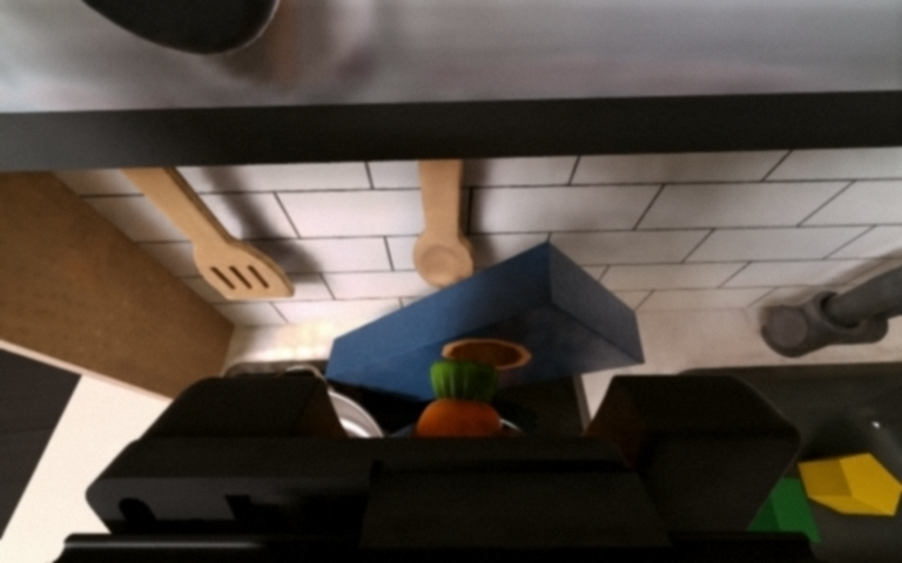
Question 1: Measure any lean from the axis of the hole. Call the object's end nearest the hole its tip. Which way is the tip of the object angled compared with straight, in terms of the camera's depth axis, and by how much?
Toward the camera, 5°

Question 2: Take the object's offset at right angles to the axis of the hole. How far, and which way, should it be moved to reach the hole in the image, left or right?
8.8 mm right

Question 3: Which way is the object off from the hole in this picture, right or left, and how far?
Left, 8.8 mm

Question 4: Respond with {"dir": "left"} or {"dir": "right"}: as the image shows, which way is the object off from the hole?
{"dir": "left"}

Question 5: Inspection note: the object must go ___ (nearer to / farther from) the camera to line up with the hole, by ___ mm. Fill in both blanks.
Farther from, 4.6 mm

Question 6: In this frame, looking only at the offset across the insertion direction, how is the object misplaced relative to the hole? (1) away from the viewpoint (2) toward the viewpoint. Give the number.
2
